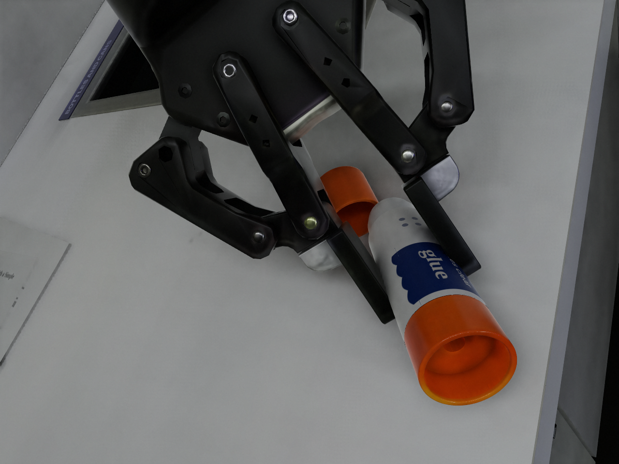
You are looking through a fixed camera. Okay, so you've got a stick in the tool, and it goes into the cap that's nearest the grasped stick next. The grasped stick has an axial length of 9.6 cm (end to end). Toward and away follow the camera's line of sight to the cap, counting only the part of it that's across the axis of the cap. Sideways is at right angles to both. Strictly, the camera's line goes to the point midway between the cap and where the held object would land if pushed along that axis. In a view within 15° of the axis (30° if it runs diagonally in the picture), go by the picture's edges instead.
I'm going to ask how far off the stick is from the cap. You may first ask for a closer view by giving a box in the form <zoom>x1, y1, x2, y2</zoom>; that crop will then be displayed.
<zoom>230, 130, 490, 390</zoom>
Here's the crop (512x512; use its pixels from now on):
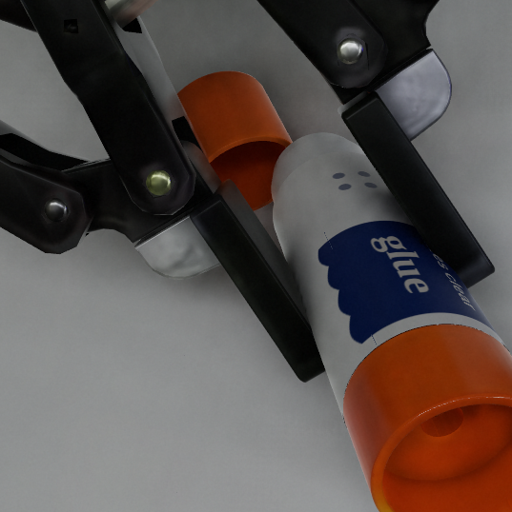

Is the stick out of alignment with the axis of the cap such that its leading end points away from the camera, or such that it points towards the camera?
away

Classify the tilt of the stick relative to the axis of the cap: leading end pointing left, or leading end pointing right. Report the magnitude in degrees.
right, 2°
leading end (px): (318, 174)
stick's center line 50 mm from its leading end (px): (377, 292)
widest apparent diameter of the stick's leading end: 93 px
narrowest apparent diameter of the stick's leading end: 80 px
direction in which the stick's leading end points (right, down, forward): [-0.06, -0.45, 0.89]
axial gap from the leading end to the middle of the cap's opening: 6.9 mm
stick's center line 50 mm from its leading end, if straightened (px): (416, 356)
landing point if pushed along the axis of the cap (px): (306, 153)
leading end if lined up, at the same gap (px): (255, 199)
